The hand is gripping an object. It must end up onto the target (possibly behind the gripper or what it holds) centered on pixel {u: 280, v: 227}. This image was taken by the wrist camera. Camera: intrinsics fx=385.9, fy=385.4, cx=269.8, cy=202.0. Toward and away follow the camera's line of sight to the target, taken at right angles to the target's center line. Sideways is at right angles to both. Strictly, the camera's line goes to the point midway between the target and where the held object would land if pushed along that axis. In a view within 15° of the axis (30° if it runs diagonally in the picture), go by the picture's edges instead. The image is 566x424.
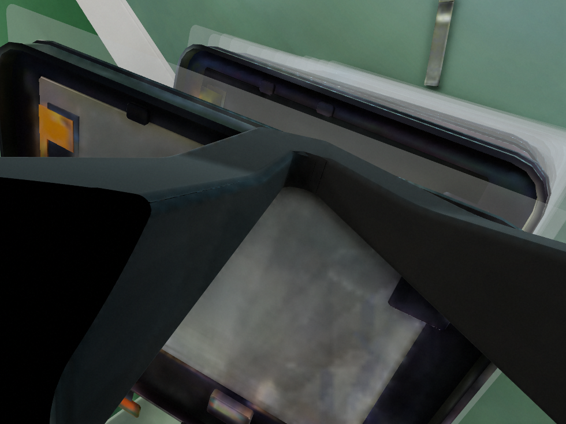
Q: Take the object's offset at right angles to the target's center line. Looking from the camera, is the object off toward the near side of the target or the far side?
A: Far side
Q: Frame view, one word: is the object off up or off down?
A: down
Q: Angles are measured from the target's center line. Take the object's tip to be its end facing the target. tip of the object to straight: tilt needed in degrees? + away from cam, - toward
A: -5°
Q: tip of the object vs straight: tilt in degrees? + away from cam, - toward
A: +5°
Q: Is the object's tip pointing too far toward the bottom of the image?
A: No
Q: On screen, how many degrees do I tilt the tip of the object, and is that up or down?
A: 14°, down
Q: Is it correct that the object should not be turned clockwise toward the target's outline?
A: Yes
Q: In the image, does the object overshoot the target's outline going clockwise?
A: Yes.
